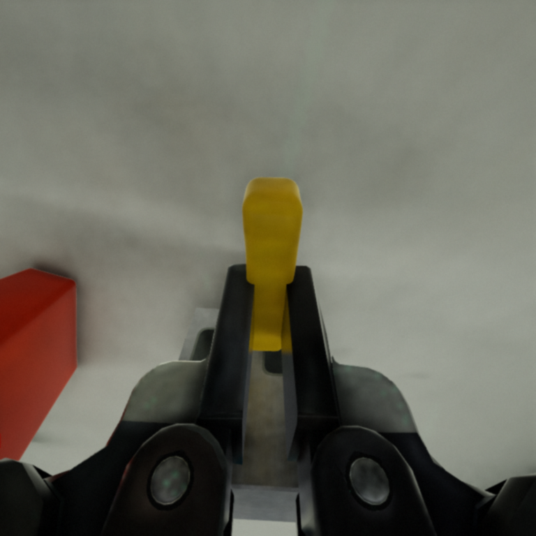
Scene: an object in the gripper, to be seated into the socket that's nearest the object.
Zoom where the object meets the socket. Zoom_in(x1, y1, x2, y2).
zoom_in(100, 190, 340, 430)
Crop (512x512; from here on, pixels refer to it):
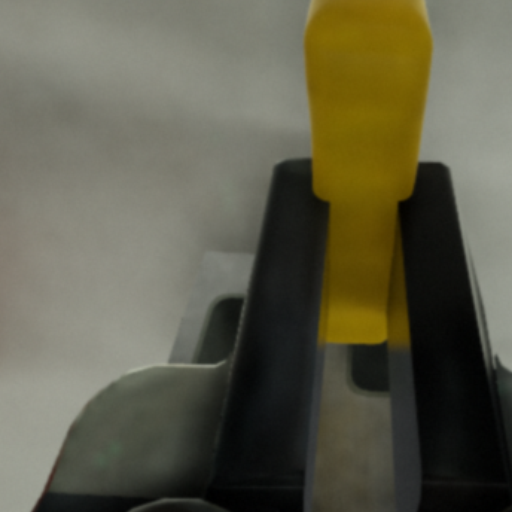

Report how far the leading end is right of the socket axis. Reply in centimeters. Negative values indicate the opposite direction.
-0.74

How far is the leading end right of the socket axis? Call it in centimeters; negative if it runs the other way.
-0.74

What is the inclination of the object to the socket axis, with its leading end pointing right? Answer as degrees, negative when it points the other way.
0

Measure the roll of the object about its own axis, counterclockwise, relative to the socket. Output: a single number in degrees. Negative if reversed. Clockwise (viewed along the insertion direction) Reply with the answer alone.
0

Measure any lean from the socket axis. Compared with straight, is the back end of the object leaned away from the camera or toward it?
Toward the camera

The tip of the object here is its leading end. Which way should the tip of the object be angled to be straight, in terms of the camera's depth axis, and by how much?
Toward the camera, 4°

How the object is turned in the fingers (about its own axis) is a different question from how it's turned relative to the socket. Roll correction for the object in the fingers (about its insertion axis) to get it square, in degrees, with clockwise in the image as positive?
-2°

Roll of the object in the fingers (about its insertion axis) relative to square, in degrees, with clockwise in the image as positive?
2°
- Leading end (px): [353, 314]
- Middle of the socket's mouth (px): [396, 346]
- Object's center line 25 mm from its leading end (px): [358, 202]
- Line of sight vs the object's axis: 32°
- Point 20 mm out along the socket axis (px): [409, 265]
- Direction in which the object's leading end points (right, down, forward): [-0.03, 0.73, 0.68]
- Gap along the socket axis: 0.82 cm
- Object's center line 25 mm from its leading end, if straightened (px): [361, 193]
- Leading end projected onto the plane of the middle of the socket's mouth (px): [351, 344]
